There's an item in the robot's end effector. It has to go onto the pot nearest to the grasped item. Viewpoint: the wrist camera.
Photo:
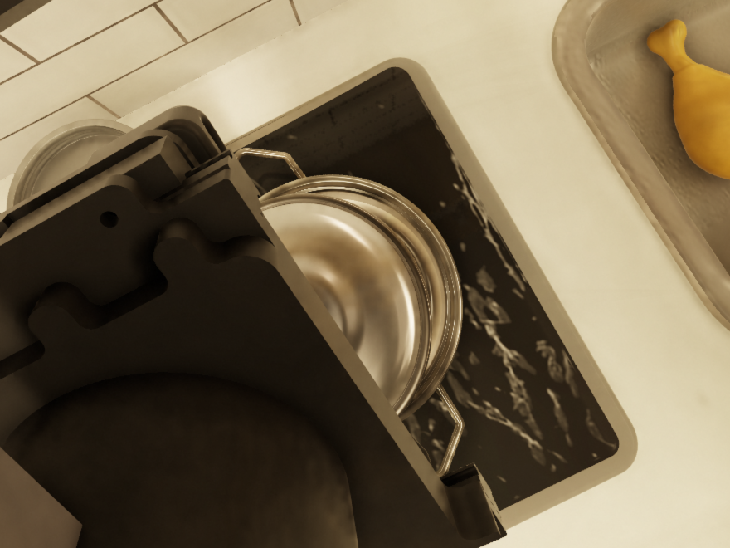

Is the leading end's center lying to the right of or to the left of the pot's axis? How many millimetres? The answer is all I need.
Left, 8 mm

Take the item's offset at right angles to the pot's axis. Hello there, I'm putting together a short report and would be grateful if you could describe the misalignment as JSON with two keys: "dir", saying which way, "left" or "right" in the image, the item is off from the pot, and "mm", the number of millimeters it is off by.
{"dir": "left", "mm": 8}

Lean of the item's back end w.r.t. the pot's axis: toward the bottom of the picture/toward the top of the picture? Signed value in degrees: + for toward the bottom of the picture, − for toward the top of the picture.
2

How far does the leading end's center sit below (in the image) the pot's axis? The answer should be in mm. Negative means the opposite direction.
7
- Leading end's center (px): (302, 320)
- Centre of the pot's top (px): (329, 301)
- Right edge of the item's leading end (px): (432, 322)
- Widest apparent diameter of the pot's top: 268 px
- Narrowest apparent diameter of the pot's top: 257 px
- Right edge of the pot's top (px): (463, 301)
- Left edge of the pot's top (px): (203, 301)
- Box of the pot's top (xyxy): [204, 174, 463, 439]
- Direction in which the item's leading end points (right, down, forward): [0.25, 0.17, 0.95]
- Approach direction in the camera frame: [0.15, 0.21, 0.97]

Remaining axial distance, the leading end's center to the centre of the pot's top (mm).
Unclear from nearly end-on: about 0 to 23 mm. A side view would settle it.
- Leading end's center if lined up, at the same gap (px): (324, 301)
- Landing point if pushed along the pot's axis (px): (308, 319)
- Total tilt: 7 degrees
